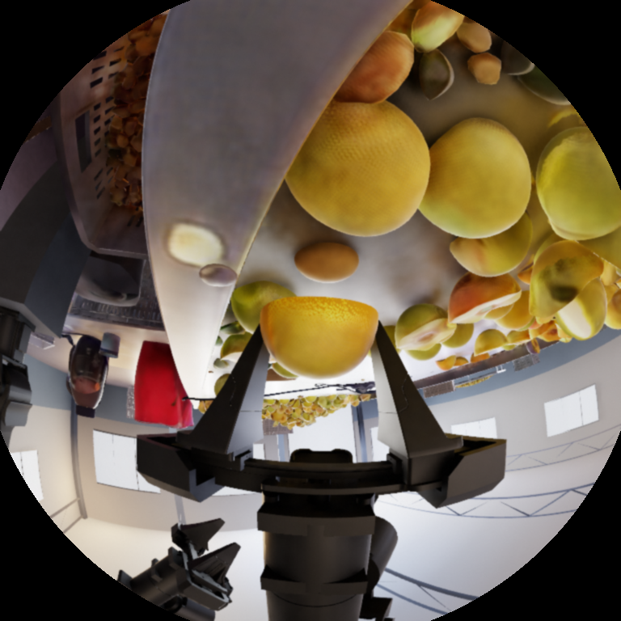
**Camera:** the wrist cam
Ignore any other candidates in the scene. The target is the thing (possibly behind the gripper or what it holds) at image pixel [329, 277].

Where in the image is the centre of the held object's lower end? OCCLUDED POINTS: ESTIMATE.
(320, 319)

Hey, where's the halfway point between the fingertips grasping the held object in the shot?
(320, 321)

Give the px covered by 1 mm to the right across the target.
1.8

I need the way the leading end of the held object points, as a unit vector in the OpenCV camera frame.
[0.04, -0.91, 0.41]

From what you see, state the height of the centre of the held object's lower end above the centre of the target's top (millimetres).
20.5

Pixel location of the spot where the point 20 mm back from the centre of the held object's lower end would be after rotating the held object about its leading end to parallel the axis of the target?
(323, 354)

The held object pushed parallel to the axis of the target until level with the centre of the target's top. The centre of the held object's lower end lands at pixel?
(316, 287)

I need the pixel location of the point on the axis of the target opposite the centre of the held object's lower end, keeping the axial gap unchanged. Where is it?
(334, 310)

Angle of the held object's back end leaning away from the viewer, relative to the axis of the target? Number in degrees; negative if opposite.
0

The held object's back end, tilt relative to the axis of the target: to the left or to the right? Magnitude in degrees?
7° left

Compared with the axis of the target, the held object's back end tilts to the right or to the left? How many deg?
7° left

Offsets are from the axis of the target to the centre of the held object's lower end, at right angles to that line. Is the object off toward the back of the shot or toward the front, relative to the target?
Toward the back

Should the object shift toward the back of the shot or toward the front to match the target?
Toward the front
